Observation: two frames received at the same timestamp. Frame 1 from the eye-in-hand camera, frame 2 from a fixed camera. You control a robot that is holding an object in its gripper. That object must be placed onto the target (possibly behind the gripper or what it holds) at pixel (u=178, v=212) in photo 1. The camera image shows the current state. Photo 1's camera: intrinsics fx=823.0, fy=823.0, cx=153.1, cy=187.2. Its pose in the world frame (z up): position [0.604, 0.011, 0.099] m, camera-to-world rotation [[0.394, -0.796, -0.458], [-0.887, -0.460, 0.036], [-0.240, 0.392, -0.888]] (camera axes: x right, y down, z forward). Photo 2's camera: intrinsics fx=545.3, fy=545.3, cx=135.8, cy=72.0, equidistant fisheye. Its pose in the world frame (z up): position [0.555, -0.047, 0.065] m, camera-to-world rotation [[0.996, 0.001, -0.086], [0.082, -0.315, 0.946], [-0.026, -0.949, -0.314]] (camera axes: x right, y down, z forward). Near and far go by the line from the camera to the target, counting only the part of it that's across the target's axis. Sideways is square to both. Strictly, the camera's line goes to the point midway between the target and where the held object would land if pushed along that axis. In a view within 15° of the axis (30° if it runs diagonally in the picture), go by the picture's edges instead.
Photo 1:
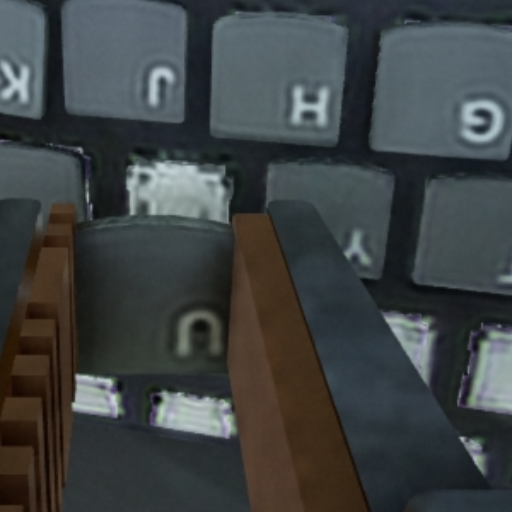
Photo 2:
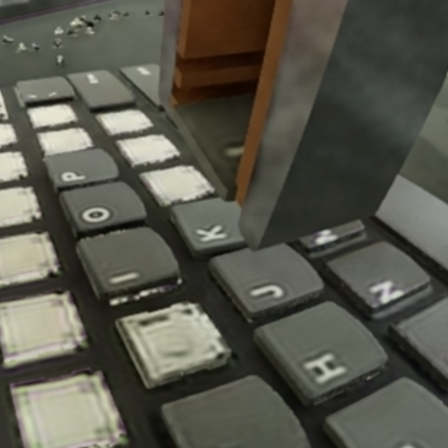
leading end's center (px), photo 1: (153, 291)
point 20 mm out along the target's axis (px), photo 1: (139, 289)
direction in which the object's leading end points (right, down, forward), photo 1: [-0.02, -0.41, 0.91]
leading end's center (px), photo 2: (255, 143)
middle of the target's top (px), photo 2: (173, 338)
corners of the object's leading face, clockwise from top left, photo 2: (170, 115), (278, 96), (344, 172), (224, 203)
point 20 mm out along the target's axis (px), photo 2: (174, 230)
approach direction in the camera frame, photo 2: [0.03, 0.95, 0.31]
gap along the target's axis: 33 mm
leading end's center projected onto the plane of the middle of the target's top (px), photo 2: (236, 343)
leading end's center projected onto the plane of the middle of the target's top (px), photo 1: (216, 158)
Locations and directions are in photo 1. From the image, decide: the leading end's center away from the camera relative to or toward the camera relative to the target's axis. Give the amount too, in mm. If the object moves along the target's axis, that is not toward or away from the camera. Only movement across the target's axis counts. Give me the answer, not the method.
9 mm toward
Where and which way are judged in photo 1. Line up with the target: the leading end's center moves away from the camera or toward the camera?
away
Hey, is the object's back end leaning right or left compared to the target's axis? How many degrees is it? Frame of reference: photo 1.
14° right
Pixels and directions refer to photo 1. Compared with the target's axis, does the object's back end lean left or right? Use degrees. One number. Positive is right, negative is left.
14
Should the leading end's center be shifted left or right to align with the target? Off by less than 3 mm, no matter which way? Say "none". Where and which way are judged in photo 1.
none
